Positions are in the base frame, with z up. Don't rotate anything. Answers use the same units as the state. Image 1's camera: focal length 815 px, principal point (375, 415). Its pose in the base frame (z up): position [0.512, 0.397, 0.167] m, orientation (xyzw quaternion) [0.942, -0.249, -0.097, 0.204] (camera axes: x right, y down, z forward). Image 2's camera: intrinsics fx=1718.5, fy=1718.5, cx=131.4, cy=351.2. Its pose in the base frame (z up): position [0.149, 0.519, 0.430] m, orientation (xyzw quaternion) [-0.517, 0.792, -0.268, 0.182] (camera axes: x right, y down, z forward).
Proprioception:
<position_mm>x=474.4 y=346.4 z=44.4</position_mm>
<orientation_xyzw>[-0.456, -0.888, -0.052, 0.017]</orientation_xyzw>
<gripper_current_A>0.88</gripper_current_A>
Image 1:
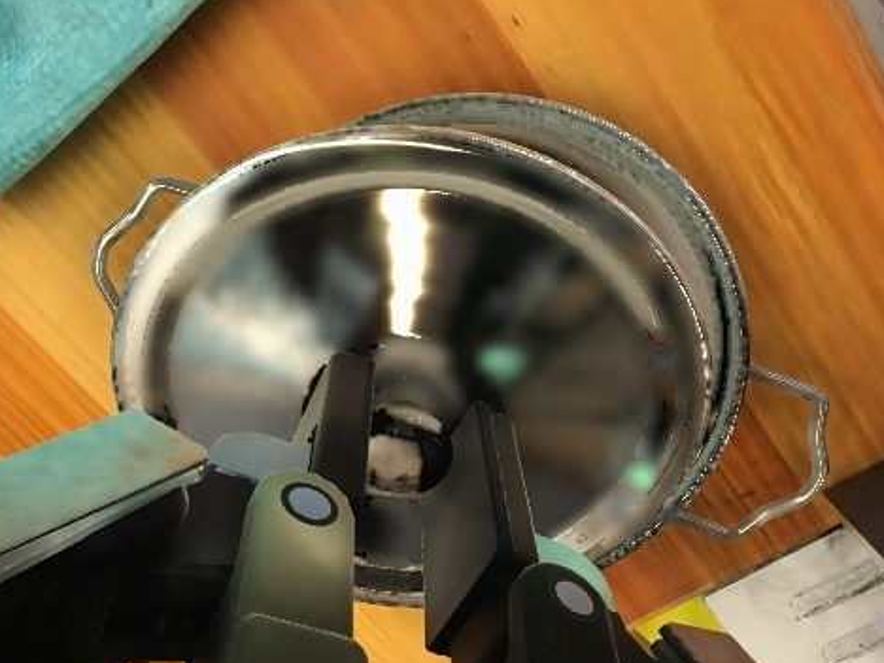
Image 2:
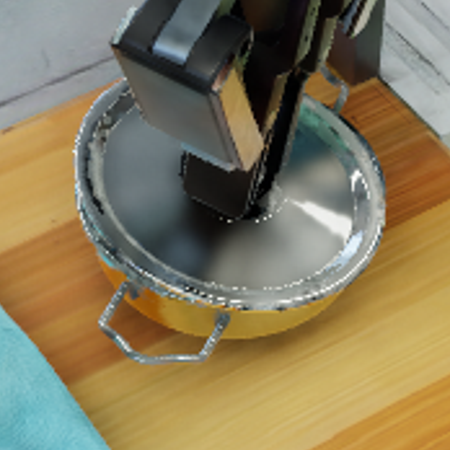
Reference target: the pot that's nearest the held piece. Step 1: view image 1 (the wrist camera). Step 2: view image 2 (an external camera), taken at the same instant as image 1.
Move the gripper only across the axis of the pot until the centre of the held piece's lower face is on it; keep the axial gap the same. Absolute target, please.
x=484.1 y=340.8 z=44.4
